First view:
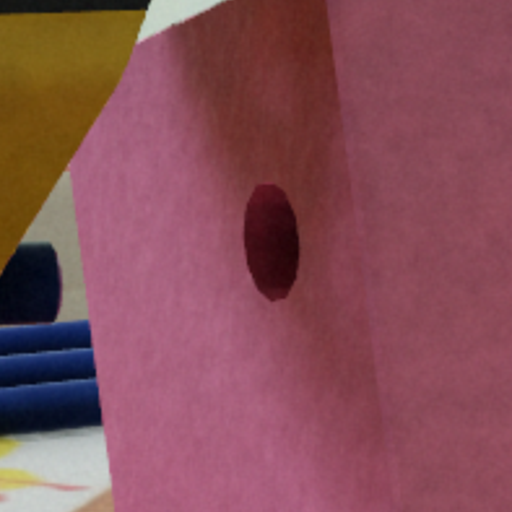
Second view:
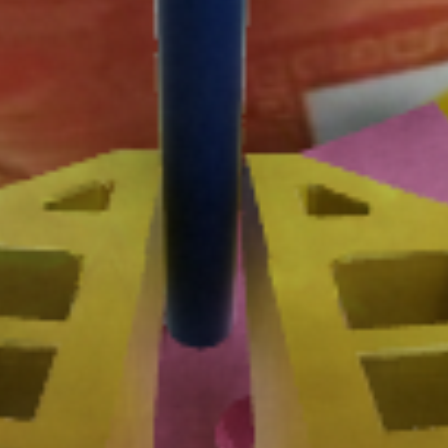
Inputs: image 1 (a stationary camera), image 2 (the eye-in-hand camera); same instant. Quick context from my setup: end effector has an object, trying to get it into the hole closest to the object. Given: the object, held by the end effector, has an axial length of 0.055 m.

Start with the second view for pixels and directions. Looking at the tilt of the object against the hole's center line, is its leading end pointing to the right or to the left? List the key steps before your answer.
Leading end at (199, 324)
30 mm back along its center line: (200, 123)
If it were straight, that would be at (126, 126)
The difference has a component of 71.0 px to the right
At about 11.98 px/mm, that's 71.0 / 11.98 = 5.9 mm
Its back end leans asin(5.9 / 30) = 11° that way, so its leading end points to the left
Final answer: Left
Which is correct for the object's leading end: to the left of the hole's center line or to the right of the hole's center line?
Left
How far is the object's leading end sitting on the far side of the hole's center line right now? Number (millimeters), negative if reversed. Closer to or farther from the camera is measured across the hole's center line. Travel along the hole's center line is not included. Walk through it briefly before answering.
The second view: leading end at (199, 324), hole at (260, 429)
The first view: leading end at (56, 281), hole at (271, 241)
Let g be the gap along the axis, d the offset away from the second view's camera, and s the offset to the right in the second view
s ≈ -2.1 mm
In the second view it looks 12.6 mm out along the axis: 0.5 g + 0.86 d + 0.01 s = 12.6
In the first view it looks 18.0 mm out along the axis: 0.89 g - 0.05 d + 0.46 s = 18.0
Solving: g = 21.4 mm, d = 2.2 mm
Final answer: +2.2
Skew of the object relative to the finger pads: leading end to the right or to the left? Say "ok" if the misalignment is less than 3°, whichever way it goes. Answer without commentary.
ok
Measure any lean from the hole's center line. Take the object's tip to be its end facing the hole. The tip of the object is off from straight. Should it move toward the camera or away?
toward
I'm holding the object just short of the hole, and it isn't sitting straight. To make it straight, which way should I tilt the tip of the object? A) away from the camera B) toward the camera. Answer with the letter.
B
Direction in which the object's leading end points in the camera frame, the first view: [0.94, -0.06, 0.33]
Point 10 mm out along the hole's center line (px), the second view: (245, 388)
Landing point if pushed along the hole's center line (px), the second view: (238, 421)
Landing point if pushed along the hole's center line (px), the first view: (285, 262)
